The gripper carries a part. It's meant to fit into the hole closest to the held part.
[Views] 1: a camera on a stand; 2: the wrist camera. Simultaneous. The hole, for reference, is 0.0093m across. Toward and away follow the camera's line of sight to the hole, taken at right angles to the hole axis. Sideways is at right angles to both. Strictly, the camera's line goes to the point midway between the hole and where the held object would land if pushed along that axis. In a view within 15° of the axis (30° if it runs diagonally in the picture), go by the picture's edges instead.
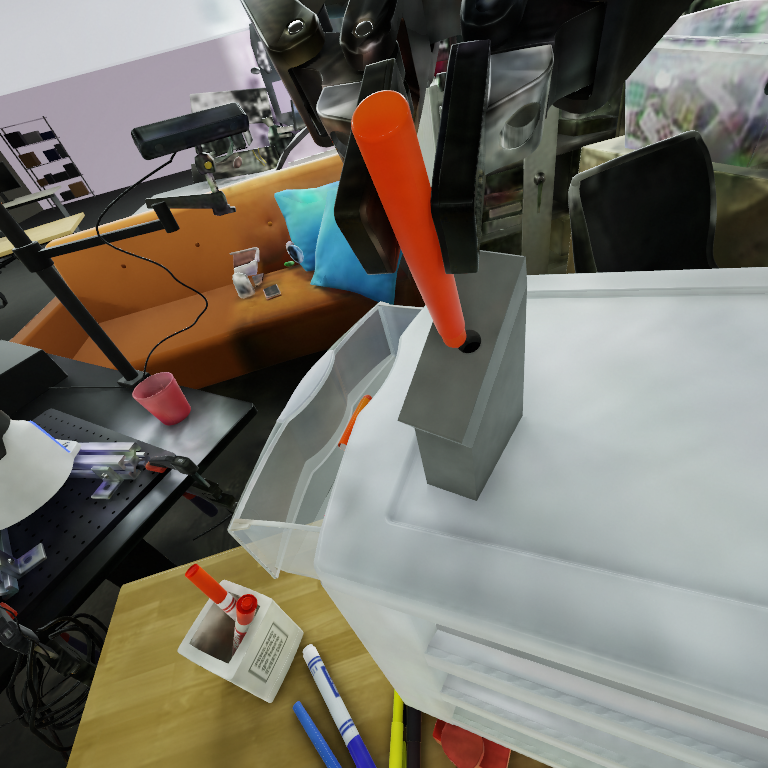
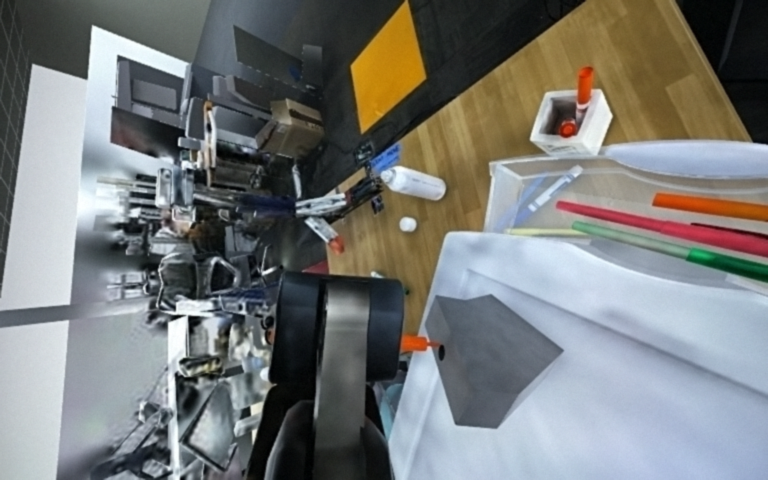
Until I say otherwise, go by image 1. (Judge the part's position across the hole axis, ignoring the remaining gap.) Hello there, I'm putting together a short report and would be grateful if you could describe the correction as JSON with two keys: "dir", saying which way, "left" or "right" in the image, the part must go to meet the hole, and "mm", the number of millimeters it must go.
{"dir": "right", "mm": 4.2}

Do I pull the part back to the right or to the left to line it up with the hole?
right

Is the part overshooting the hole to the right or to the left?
left

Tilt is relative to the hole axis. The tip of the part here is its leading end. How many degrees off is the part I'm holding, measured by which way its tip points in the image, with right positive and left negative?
-4°

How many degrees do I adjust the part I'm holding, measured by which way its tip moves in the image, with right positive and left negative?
4°

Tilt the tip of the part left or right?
Right
